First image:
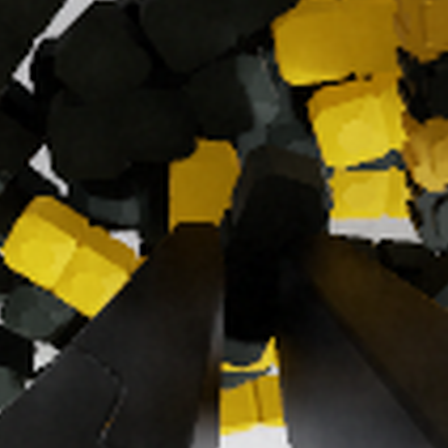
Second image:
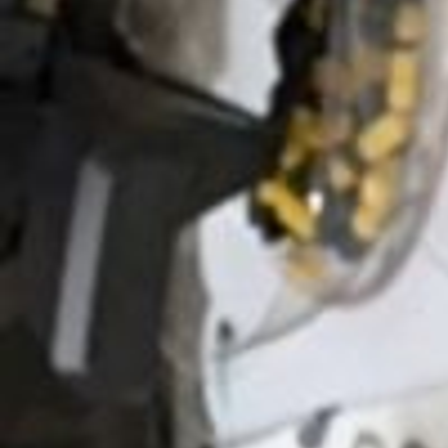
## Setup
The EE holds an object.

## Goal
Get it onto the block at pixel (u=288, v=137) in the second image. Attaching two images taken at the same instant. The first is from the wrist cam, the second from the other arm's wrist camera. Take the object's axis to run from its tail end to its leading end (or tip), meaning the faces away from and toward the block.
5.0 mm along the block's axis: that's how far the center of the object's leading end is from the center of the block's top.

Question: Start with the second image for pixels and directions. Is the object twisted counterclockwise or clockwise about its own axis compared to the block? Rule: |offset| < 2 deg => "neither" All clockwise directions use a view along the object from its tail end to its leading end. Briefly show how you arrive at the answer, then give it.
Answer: Across its leading end, its midline runs from [269, 176] to [292, 107]
Matched to the block, that would run from [273, 183] to [288, 100]
So it's rolled about 17° clockwise
So: clockwise
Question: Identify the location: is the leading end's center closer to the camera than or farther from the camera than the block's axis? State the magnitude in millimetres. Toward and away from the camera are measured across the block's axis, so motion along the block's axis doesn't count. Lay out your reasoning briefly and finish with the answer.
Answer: The second image: leading end at [280, 142], block at [288, 137]
The first image: leading end at [251, 242], block at [204, 222]
Let g be the gap along the axis, d the offset away from the second image's camera, and s the offset downward in the second image
s ≈ 1.2 mm
In the second image it looks 2.3 mm out along the axis: 0.89 g + 0.46 d = 2.3
In the first image it looks 4.9 mm across the axis (right is positive): -0.97 d + 0.23 s = 4.9
Solving: g = 5.0 mm, d = -4.8 mm
So: closer, 4.8 mm
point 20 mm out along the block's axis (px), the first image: [215, 328]
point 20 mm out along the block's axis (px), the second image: [232, 134]
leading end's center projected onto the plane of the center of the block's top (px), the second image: [294, 143]
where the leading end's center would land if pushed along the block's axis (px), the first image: [247, 219]
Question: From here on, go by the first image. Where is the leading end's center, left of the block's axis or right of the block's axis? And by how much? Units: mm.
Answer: right, 4.9 mm
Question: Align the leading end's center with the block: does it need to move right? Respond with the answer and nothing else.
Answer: no
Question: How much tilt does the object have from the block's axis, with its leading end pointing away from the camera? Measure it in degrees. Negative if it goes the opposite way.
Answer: -1
